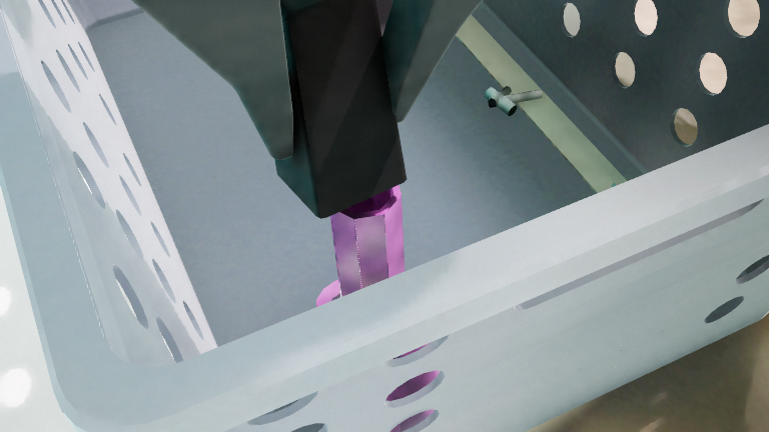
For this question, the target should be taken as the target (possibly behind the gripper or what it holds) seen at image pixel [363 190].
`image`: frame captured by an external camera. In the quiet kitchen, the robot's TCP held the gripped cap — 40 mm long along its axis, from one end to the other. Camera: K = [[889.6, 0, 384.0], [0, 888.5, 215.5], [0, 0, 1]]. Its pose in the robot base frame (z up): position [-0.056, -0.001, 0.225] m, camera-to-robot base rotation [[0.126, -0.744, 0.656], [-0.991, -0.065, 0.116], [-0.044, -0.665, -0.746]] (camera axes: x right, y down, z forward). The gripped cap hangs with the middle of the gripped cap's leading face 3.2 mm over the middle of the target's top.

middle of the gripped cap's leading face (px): (340, 175)
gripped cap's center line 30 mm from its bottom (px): (317, 37)
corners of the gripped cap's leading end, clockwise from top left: (273, 170), (358, 134), (410, 179), (320, 220)
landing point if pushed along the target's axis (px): (341, 186)
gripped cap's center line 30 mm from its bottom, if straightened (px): (326, 51)
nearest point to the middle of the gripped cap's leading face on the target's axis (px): (362, 179)
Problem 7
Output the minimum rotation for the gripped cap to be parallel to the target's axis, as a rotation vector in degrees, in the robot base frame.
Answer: [4, -8, 0]
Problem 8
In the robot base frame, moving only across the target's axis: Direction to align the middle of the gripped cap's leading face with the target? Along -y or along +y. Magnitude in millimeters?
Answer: -y, 4 mm
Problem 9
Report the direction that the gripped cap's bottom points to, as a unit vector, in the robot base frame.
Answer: [-0.15, -0.08, -0.99]
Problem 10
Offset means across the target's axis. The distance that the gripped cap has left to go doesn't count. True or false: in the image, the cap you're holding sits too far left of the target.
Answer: True
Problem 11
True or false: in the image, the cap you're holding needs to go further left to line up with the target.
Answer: False
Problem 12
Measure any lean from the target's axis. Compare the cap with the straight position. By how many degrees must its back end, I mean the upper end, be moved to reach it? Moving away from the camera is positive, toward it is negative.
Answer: -9°
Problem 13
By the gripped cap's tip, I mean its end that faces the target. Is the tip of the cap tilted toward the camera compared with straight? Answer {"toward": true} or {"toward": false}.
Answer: {"toward": true}
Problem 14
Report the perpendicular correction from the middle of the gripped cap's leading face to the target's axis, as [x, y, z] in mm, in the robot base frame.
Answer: [-0.7, -4.4, 0.0]
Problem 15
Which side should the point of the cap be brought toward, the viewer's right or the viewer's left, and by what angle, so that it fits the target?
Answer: The viewer's left, 2°
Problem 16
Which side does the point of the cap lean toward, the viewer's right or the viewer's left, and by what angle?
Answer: The viewer's right, 2°
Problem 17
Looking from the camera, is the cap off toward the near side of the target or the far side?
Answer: Far side
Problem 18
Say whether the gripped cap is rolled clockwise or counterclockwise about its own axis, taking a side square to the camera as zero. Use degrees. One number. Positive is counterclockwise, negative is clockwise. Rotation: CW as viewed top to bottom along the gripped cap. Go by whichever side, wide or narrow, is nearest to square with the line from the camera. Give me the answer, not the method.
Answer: +24
